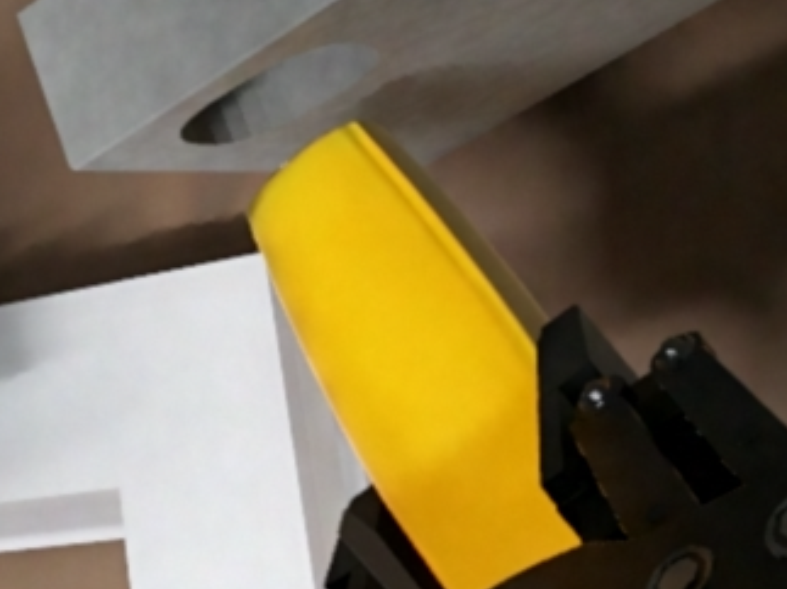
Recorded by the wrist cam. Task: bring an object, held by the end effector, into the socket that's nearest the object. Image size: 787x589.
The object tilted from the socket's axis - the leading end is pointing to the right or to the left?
left
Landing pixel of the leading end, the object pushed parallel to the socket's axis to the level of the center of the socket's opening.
(284, 106)
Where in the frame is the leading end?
(306, 158)
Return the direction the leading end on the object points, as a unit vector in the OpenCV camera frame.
[-0.53, -0.74, 0.41]
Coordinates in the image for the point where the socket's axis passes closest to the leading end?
(303, 150)
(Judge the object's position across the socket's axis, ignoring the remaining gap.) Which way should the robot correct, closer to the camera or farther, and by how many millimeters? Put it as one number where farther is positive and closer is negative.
-5.4 mm
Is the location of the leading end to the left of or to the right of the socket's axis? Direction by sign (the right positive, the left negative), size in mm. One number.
0.0
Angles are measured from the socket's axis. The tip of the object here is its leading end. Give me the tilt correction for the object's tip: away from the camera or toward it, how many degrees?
Toward the camera, 9°
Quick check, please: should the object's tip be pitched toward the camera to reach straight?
Yes
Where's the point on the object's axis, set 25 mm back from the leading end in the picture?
(392, 290)
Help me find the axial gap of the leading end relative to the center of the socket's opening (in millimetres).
9.4 mm
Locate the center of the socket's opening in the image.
(280, 96)
